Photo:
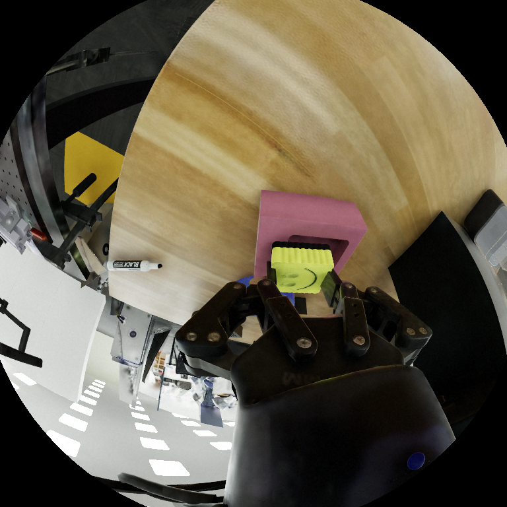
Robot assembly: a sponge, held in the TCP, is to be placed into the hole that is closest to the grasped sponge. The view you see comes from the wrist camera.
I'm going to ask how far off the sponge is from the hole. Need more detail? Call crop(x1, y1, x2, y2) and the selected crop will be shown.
crop(190, 180, 370, 360)
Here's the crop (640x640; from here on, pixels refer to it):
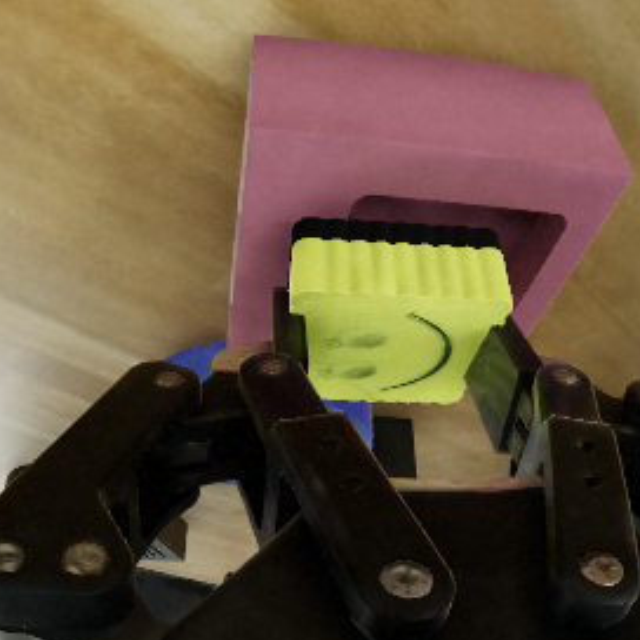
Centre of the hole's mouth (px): [437, 277]
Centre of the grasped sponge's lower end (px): [383, 285]
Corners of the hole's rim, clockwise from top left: [354, 192], [573, 215], [495, 339], [316, 329]
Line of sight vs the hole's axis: 53.4°
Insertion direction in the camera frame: [0.05, -0.78, 0.63]
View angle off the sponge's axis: 53.6°
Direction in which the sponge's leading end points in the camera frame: [0.08, -0.78, 0.62]
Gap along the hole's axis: 1 mm
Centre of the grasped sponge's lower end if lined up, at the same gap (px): [437, 281]
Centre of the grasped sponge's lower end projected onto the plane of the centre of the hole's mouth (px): [382, 281]
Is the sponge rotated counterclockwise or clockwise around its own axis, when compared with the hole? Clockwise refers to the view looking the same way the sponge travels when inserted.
Counterclockwise
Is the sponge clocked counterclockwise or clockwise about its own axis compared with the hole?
Counterclockwise
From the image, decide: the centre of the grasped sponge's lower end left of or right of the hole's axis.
Left
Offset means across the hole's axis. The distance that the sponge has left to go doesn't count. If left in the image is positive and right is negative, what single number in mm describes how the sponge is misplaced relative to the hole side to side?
+14 mm
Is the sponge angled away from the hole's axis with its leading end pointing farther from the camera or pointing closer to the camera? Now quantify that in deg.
Closer, 0.1°
